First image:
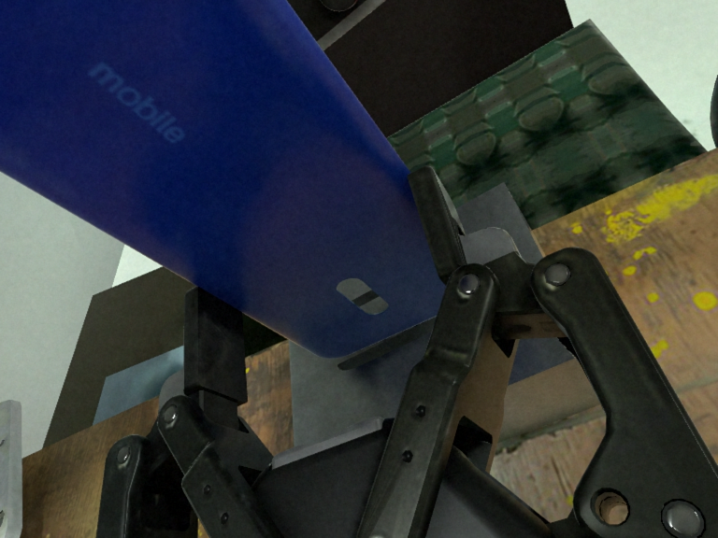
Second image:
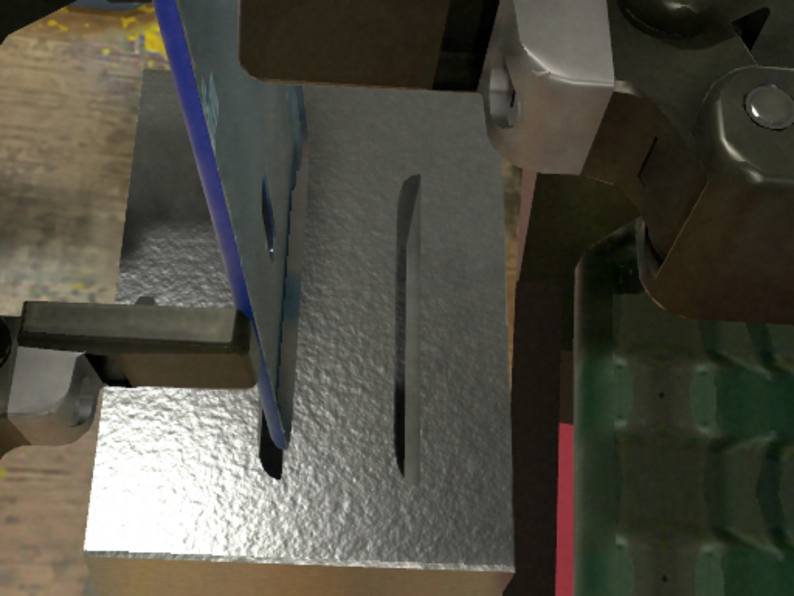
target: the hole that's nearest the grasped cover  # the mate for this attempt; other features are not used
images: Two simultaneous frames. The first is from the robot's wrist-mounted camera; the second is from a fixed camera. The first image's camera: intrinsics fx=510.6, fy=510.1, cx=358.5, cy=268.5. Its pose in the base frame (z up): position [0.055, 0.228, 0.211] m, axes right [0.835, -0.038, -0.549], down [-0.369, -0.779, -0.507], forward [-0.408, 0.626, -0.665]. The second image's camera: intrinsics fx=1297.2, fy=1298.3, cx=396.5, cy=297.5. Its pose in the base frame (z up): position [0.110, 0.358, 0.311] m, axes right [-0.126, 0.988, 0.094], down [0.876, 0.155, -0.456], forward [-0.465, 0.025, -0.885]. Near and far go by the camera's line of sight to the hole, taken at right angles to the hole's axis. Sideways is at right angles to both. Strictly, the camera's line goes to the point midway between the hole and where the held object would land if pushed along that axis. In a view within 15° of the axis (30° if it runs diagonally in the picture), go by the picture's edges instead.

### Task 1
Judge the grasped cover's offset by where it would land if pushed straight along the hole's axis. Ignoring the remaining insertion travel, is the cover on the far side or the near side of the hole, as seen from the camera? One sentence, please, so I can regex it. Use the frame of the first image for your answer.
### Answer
It is on the far side.
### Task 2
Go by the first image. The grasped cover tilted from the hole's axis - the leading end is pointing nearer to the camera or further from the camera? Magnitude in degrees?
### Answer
Further, 6°
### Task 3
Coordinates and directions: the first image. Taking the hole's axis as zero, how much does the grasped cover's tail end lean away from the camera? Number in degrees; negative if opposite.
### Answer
-6
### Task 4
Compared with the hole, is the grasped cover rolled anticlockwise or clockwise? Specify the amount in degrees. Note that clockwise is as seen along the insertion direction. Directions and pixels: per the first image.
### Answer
Clockwise, 1°
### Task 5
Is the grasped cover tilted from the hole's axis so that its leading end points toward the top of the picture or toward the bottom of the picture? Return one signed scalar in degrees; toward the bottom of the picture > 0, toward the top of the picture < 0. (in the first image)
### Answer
-1
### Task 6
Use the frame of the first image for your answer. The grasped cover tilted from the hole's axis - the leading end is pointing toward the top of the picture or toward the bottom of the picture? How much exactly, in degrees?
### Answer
Up, 1°
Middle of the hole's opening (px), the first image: (416, 332)
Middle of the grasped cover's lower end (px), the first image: (404, 327)
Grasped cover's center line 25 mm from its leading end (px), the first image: (376, 303)
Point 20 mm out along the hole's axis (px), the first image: (391, 310)
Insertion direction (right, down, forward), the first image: [0.55, 0.51, 0.66]
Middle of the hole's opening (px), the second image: (277, 313)
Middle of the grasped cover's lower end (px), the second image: (291, 295)
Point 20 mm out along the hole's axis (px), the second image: (279, 271)
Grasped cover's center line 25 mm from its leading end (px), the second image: (282, 244)
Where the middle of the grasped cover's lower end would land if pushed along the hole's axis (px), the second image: (290, 300)
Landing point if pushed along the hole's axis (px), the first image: (408, 330)
